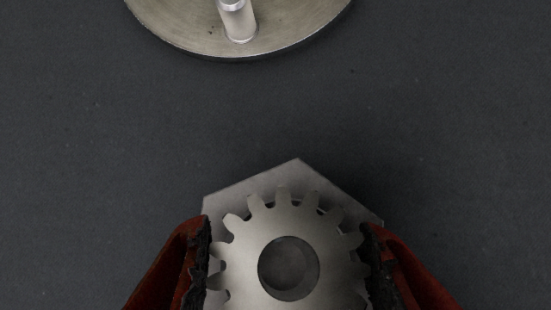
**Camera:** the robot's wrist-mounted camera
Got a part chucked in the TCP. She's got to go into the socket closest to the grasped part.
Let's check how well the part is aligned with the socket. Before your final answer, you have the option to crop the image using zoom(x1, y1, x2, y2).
zoom(170, 80, 400, 310)
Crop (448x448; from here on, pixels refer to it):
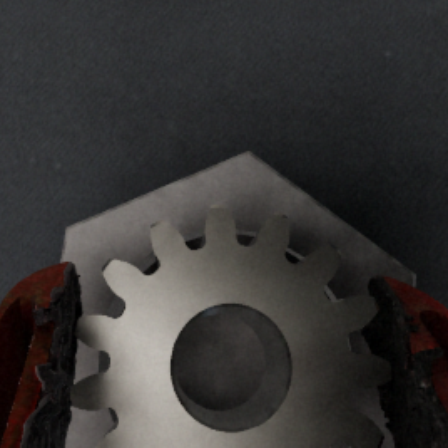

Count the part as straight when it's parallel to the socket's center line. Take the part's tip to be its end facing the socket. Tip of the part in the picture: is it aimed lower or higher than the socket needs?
lower

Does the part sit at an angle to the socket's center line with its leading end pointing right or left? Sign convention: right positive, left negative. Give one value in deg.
-7

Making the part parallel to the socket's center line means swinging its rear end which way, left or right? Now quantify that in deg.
left, 7°

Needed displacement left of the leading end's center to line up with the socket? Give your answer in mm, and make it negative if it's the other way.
0

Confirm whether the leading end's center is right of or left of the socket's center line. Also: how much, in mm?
0 mm

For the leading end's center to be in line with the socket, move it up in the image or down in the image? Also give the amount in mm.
0 mm

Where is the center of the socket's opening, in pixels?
(223, 355)

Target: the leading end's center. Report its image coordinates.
(219, 361)

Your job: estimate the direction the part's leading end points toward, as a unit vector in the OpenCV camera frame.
[-0.04, 0.29, 0.96]

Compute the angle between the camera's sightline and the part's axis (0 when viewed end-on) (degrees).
4°

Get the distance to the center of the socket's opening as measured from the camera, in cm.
12.0 cm

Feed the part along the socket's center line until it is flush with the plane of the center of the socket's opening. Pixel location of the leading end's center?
(220, 358)

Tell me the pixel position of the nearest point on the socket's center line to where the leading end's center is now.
(221, 358)

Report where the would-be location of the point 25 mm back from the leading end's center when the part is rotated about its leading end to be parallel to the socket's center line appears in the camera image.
(207, 387)

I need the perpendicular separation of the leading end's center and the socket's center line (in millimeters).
1 mm
